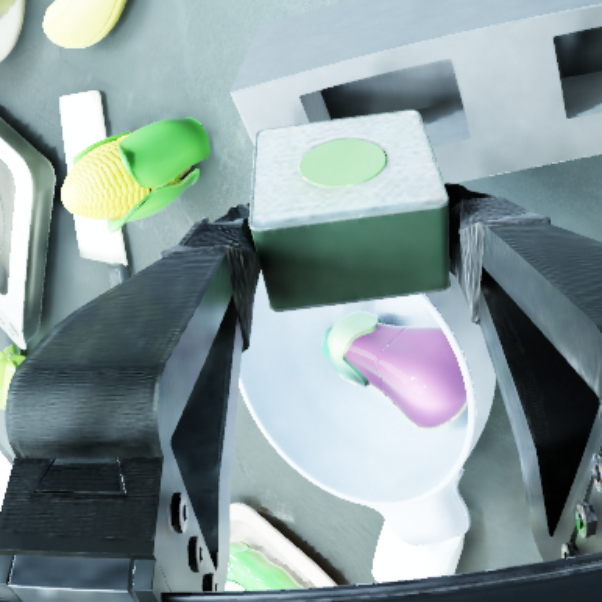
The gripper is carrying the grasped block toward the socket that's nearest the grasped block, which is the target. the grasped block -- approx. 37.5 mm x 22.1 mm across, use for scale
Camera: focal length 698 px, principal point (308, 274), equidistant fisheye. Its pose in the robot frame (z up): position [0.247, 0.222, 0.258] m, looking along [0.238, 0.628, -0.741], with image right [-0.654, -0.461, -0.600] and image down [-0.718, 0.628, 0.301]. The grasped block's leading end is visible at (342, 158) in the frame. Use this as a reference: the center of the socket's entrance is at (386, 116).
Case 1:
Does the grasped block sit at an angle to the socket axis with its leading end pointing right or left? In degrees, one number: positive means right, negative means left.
-7

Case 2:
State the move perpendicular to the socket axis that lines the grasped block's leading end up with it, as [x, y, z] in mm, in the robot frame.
[-6.7, -6.0, -4.8]

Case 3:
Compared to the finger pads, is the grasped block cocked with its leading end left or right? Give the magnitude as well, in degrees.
0°

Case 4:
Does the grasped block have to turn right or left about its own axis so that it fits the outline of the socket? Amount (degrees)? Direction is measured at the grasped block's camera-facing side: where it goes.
11° left

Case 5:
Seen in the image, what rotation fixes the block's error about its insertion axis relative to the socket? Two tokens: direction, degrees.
anticlockwise 11

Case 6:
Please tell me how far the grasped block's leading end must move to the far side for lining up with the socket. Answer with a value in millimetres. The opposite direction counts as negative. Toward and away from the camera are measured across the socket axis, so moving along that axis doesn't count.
-1.7

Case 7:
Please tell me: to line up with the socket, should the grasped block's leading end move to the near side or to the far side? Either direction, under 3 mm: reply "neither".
neither

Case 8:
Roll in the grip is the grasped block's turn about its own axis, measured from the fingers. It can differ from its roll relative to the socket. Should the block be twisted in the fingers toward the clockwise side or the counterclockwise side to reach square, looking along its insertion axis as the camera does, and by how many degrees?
the clockwise side, 5 degrees

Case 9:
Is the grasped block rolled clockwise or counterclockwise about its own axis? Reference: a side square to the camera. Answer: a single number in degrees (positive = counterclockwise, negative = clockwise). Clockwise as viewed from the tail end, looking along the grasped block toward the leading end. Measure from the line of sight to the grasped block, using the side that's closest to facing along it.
0

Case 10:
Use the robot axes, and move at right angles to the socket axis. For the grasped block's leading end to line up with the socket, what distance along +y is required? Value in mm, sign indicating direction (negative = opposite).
-6.0

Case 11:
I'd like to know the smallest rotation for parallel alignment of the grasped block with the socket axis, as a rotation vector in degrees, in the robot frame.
[-4, 6, -3]

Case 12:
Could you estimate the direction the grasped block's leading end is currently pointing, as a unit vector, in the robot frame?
[0.67, 0.08, -0.74]
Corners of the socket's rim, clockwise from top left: (298, 95), (450, 57), (471, 139), (328, 170)
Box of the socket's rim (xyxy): [298, 57, 471, 170]
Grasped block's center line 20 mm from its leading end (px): (348, 207)
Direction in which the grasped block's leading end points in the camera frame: [-0.03, -0.65, 0.76]
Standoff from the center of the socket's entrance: 19.1 mm
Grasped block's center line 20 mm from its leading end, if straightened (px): (336, 208)
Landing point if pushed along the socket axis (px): (347, 119)
